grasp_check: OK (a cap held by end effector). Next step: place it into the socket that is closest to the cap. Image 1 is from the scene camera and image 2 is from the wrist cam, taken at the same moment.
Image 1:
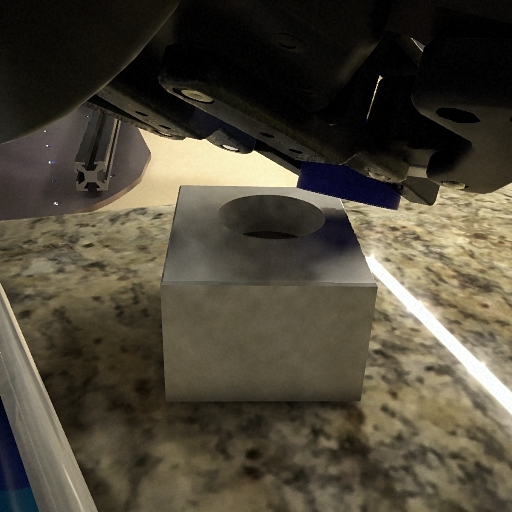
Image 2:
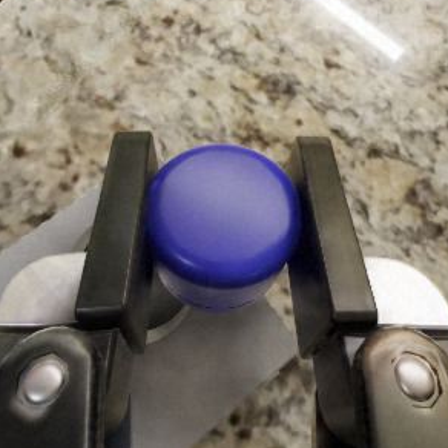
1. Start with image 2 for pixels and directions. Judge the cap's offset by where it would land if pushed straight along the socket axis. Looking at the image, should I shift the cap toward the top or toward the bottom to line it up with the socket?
Shift it toward the bottom of the image.

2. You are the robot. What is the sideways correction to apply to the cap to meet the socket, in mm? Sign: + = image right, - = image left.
-20.6 mm

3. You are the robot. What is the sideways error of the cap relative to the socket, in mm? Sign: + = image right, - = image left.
+20.6 mm

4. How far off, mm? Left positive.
-20.6 mm

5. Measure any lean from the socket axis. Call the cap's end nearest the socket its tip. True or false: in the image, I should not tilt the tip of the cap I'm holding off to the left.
False

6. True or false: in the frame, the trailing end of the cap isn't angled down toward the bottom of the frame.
True

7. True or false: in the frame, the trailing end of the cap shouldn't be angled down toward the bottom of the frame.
False

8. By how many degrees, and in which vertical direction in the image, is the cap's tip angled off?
24° down
